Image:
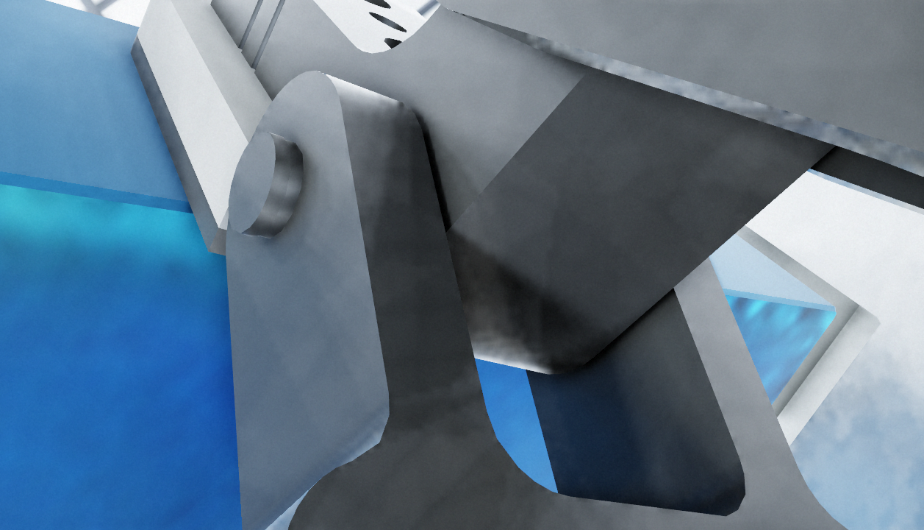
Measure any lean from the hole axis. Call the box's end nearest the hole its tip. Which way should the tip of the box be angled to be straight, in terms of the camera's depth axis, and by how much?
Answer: Toward the camera, 19°
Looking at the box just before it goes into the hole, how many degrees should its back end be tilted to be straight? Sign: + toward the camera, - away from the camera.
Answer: -19°
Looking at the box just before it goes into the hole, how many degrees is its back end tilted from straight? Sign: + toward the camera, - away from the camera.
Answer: +19°
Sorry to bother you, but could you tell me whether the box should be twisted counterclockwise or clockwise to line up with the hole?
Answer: Counterclockwise
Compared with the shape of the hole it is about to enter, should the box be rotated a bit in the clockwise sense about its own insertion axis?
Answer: No
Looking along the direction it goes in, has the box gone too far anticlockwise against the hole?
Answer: No
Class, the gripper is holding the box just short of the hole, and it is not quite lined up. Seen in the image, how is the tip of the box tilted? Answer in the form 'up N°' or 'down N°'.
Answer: up 13°
